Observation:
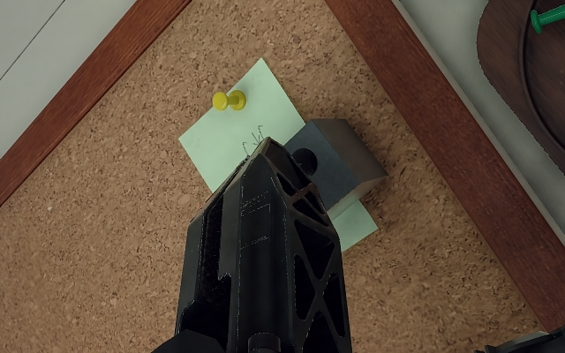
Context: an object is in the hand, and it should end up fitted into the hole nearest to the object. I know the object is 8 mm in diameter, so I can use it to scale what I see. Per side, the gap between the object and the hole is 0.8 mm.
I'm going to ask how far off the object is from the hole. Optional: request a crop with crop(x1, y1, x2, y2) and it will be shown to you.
crop(240, 100, 340, 200)
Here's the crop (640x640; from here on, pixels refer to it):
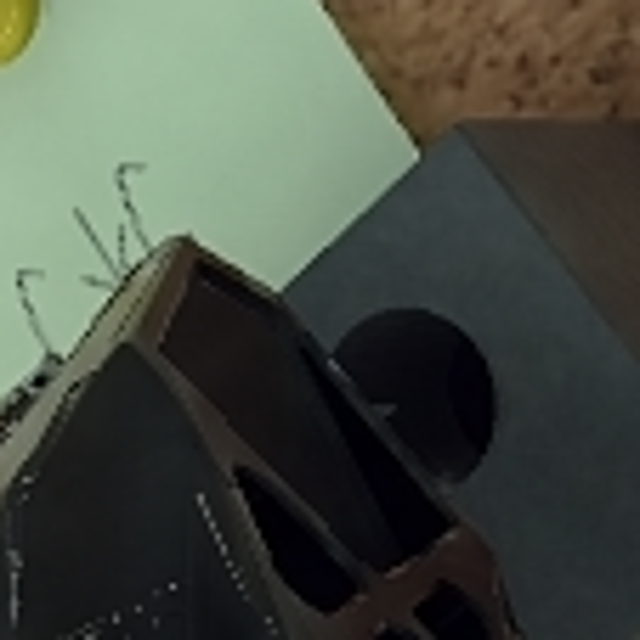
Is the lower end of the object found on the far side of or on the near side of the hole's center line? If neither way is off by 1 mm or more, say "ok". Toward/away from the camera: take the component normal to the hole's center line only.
ok
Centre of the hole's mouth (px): x=407, y=404
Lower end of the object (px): x=395, y=407
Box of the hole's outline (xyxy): [320, 307, 496, 501]
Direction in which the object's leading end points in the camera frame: [0.57, -0.15, 0.81]
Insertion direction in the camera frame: [0.48, -0.09, 0.87]
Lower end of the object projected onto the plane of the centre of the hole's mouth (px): x=404, y=406
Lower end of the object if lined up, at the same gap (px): x=398, y=406
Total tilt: 7.0°
